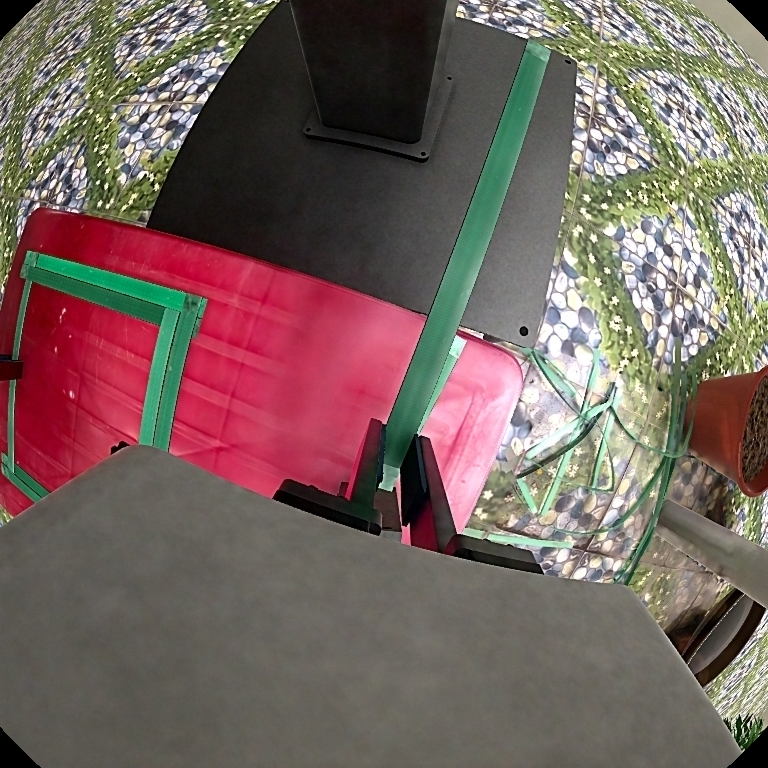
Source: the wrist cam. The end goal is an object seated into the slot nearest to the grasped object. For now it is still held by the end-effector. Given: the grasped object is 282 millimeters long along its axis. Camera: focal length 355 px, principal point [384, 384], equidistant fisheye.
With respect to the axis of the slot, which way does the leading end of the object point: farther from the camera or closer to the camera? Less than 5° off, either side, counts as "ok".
Farther
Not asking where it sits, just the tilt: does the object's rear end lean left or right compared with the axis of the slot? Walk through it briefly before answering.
Leading end at [377, 487]
50 mm back along its center line: [413, 400]
If it were straight, that would be at [388, 392]
The difference has a component of 25.5 px right
At about 2.04 px/mm, that's 25.5 / 2.04 = 12.5 mm
Its rear end leans asin(12.5 / 50) = 14° that way, so its leading end points left
Answer: Right
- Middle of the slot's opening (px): [377, 527]
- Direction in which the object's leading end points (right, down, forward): [-0.35, 0.92, 0.18]
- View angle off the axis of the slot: 63°
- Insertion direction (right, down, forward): [-0.10, 0.99, 0.07]
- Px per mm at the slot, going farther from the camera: 0.8
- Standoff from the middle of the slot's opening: 25.6 mm
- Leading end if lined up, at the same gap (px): [382, 485]
